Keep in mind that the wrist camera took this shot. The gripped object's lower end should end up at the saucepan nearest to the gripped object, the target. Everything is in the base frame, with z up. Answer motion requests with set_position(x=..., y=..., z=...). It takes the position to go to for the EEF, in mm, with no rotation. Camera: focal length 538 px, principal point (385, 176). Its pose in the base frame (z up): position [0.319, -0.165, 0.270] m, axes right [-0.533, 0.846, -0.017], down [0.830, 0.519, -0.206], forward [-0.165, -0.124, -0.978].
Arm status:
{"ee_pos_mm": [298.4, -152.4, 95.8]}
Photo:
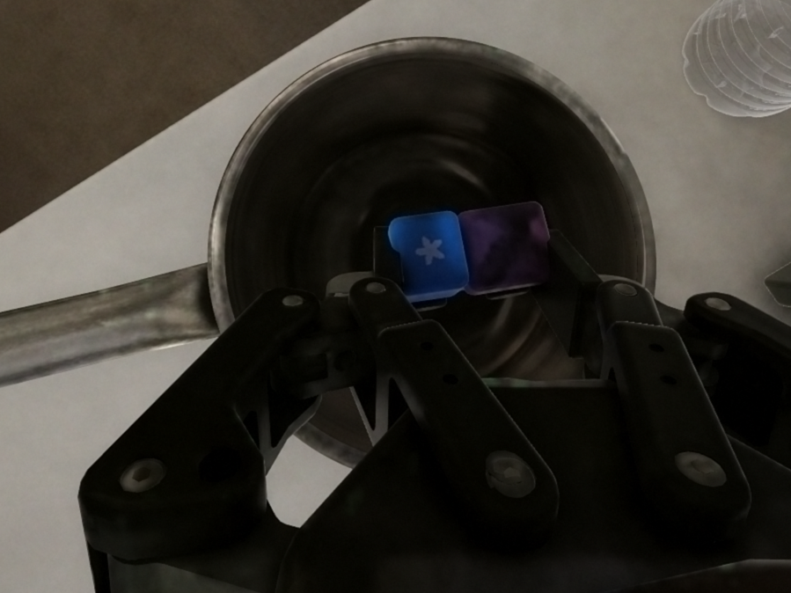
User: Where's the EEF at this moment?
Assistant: [298.4, -152.4, 95.8]

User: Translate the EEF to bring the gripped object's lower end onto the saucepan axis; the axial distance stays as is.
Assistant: set_position(x=295.6, y=-163.7, z=95.8)

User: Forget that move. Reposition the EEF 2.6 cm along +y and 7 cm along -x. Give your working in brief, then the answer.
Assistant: Now at [298.4, -152.4, 95.8]
Move by [-70.0, 26.0, 0.0]
x: 298.4 - 70.0 = 228.4
y: -152.4 + 26.0 = -126.4
z: 95.8 + 0.0 = 95.8
Answer: set_position(x=228.4, y=-126.4, z=95.8)
